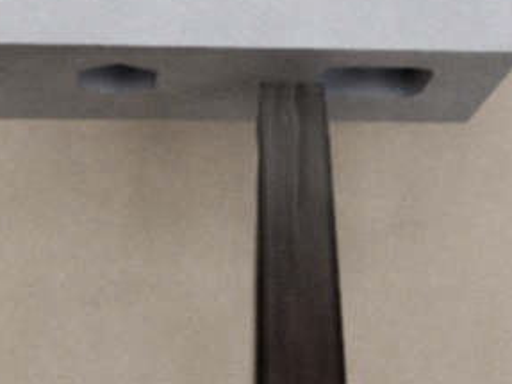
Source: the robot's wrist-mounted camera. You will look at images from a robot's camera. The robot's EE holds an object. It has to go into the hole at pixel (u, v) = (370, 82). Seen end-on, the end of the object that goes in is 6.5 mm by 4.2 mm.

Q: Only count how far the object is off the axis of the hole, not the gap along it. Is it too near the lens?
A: Yes
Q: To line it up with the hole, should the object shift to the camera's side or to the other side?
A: the other side
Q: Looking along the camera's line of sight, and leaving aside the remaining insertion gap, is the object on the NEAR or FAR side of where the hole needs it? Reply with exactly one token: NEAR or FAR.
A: NEAR
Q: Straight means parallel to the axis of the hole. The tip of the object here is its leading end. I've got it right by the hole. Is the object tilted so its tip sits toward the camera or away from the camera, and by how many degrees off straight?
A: Tip toward the camera, 3°
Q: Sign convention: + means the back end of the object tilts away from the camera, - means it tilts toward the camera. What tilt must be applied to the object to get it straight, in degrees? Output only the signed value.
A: -3
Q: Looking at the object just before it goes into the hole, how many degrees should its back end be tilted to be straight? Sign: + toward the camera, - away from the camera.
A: +3°
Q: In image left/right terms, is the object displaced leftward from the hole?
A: Yes
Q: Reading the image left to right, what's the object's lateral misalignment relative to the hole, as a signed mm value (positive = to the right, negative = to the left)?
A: -6.7 mm
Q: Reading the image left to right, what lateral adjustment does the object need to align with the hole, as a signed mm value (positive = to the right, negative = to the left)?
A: +6.7 mm
